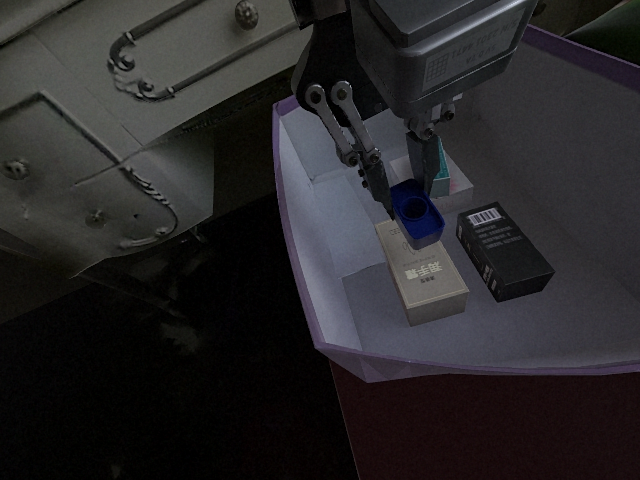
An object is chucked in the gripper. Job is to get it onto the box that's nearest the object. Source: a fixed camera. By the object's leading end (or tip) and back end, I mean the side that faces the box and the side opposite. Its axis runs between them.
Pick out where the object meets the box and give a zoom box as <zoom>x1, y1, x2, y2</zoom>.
<zoom>350, 150, 520, 320</zoom>
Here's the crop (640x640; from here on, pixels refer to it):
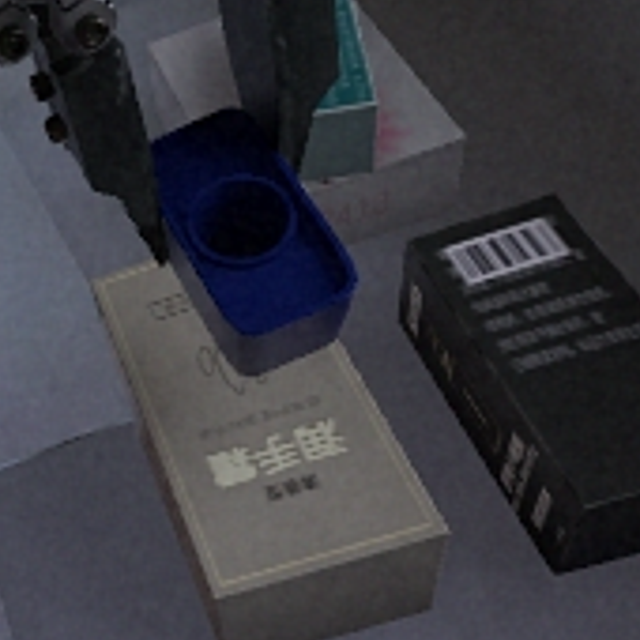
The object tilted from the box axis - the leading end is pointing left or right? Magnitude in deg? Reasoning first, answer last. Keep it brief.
Leading end at (238, 274)
20 mm back along its center line: (240, 226)
If it were straight, that would be at (232, 211)
The difference has a component of 6.1 px right
At about 5.4 px/mm, that's 6.1 / 5.4 = 1.1 mm
Its back end leans asin(1.1 / 20) = 3° that way, so its leading end points left
Answer: 3° left
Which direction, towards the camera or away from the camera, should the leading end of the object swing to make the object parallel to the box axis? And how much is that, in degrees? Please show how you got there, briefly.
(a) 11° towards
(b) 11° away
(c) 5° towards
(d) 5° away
If it were straight, the object would be seen about 38° from end-on
It's seen about 27° from end-on
Its back end leans 38 - 27 = 11° towards the camera, so its leading end points away from the camera
Answer: a
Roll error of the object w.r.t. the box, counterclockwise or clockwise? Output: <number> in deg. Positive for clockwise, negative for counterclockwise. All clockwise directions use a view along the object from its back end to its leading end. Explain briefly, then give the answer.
Across its leading end, its midline runs from (186, 296) to (290, 251)
Matched to the box, that would run from (184, 291) to (293, 256)
So it's rolled about 7° counterclockwise
Answer: -7
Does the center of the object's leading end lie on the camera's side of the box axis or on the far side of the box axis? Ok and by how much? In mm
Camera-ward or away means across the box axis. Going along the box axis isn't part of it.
4.3 mm to the far side
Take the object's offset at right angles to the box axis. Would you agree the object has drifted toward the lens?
No
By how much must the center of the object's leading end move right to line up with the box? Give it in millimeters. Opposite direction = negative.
-0.9
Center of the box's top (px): (244, 386)
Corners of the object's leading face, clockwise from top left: (140, 215), (237, 170), (348, 340), (238, 387)
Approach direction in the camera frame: [0.32, 0.57, 0.76]
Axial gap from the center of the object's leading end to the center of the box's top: 38.1 mm
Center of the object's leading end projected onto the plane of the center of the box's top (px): (247, 371)
